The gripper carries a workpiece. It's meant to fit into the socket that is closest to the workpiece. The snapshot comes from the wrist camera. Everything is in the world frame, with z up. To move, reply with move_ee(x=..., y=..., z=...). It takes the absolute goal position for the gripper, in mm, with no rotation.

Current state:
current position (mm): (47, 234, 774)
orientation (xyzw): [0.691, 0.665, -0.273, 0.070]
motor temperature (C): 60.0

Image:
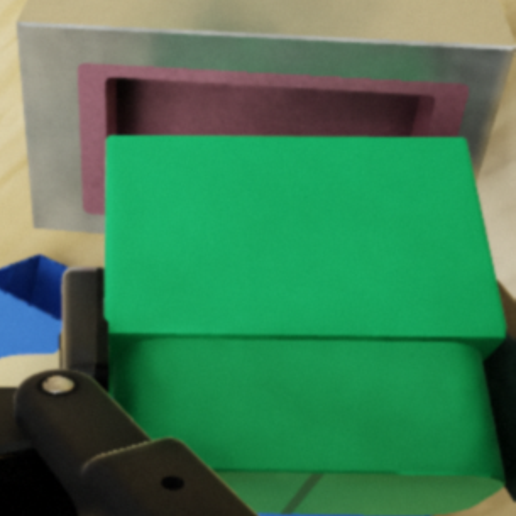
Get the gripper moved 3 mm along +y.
move_ee(x=47, y=237, z=774)
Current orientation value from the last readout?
[0.691, 0.665, -0.273, 0.070]
